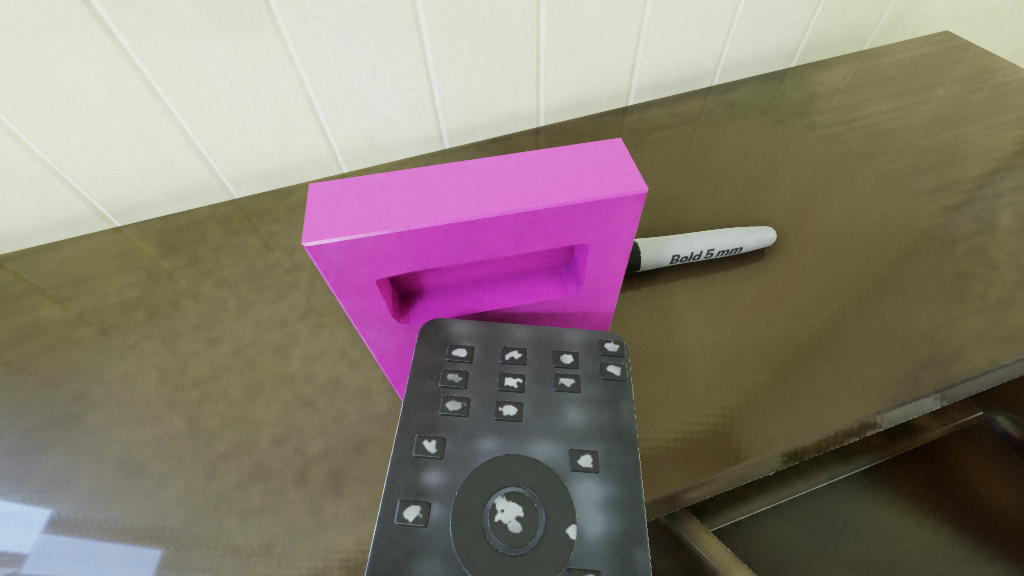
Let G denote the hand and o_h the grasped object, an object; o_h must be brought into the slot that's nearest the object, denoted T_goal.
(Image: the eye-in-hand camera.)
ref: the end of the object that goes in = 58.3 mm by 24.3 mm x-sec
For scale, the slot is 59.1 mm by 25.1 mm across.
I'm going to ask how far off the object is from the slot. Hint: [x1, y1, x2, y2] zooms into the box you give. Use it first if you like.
[280, 116, 740, 576]
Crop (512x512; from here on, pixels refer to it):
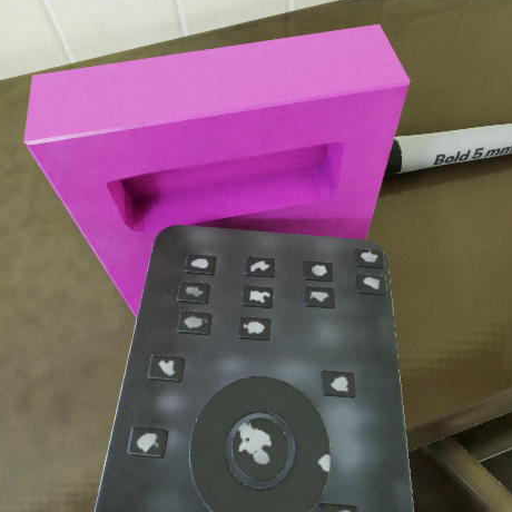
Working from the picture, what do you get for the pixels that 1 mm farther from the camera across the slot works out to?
2.2
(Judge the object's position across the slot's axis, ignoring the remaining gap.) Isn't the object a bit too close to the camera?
No
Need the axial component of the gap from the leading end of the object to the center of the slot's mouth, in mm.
12.9 mm
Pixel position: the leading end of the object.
(269, 251)
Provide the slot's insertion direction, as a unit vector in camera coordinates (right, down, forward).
[-0.18, -0.79, 0.58]
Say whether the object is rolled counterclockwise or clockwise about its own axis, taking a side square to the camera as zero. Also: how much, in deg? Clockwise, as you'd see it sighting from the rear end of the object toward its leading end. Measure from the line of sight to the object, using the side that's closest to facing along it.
clockwise, 2 degrees
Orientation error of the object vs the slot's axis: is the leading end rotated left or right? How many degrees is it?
right, 14 degrees
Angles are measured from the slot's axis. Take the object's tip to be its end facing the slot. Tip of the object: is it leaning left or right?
Right.
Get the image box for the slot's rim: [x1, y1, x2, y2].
[103, 140, 345, 234]
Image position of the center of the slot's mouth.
(231, 190)
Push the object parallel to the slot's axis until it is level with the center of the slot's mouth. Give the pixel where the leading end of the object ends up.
(260, 212)
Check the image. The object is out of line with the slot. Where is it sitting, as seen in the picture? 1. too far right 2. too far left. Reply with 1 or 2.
1
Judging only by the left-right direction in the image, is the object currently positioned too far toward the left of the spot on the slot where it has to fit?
No
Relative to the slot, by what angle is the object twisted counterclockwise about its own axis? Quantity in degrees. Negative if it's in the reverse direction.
-5
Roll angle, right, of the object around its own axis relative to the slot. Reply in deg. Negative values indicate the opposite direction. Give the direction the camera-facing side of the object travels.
5
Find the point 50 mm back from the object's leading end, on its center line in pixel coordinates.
(257, 460)
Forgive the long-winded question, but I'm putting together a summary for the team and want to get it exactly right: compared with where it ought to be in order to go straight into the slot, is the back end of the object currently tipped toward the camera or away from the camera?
Toward
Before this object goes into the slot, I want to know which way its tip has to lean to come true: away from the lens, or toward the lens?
Toward the lens
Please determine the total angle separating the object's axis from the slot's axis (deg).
14 degrees
